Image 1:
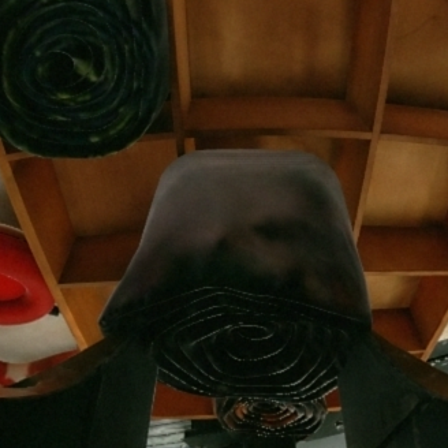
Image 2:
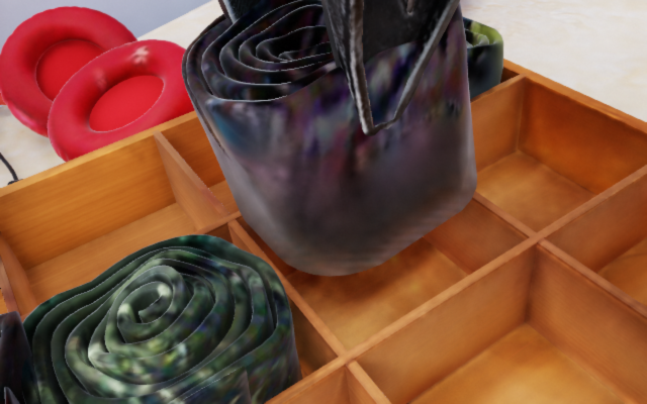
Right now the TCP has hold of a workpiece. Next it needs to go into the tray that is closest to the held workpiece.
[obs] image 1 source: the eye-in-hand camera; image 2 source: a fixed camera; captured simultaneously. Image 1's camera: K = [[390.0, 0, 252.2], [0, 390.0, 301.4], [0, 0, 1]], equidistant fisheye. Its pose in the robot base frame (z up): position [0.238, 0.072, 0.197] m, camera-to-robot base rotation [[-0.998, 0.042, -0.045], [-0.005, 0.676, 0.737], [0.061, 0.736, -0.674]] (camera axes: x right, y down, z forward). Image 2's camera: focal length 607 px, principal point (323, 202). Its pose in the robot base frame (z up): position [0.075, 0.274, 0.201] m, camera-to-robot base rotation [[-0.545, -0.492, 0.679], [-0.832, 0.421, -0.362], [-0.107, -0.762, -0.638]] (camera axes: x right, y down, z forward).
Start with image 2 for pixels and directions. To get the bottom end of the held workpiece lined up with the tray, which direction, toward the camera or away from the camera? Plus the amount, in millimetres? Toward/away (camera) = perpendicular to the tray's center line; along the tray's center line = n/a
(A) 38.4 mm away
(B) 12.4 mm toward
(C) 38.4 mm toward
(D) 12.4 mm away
B

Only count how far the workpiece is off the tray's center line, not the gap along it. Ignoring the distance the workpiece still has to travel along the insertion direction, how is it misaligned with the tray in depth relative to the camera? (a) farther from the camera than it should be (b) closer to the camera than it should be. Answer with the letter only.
a

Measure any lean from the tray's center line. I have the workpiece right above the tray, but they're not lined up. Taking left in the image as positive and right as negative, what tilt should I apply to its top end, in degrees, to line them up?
-7°
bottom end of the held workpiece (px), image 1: (248, 224)
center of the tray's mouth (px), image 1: (276, 213)
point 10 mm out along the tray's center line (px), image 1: (278, 225)
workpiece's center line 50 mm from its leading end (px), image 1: (246, 315)
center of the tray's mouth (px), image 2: (374, 227)
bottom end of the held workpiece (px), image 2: (353, 188)
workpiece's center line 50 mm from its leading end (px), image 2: (323, 75)
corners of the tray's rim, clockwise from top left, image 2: (233, 219), (392, 141), (532, 236), (348, 351)
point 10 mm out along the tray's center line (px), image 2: (373, 207)
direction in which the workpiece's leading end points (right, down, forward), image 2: [0.23, 0.75, 0.62]
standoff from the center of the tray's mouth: 9.9 mm
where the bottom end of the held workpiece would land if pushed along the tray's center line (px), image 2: (355, 207)
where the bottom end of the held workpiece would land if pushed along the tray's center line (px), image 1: (247, 212)
